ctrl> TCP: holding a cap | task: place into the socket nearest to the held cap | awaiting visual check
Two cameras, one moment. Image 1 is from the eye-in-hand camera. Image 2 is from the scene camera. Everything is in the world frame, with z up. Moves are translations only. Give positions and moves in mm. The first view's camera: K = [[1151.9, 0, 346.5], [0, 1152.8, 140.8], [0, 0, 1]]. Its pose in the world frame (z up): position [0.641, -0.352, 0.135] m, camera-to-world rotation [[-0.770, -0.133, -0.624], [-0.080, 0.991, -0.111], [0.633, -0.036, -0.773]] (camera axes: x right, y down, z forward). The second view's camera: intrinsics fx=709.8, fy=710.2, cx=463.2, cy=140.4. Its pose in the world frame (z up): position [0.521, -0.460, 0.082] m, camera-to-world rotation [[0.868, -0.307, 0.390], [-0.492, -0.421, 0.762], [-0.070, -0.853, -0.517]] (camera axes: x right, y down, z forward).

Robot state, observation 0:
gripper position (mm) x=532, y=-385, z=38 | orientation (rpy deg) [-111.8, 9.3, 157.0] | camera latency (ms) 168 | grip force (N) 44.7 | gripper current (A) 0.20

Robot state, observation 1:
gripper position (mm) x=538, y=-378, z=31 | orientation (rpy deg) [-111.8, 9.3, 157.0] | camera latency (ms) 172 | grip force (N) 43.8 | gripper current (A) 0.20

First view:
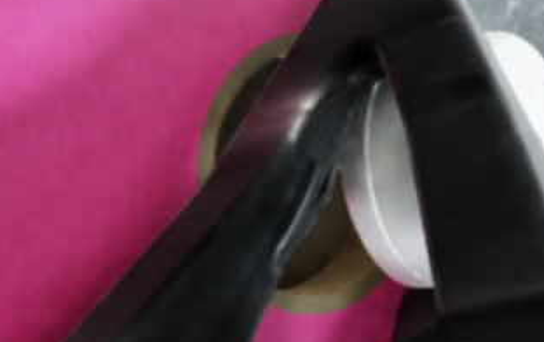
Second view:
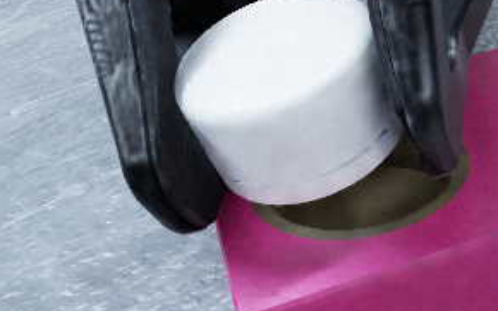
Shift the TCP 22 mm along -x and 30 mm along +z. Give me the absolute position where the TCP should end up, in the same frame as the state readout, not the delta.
x=516, y=-378, z=61

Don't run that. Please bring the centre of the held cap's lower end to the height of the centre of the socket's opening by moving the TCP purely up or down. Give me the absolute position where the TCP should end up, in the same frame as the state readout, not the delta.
x=538, y=-378, z=21
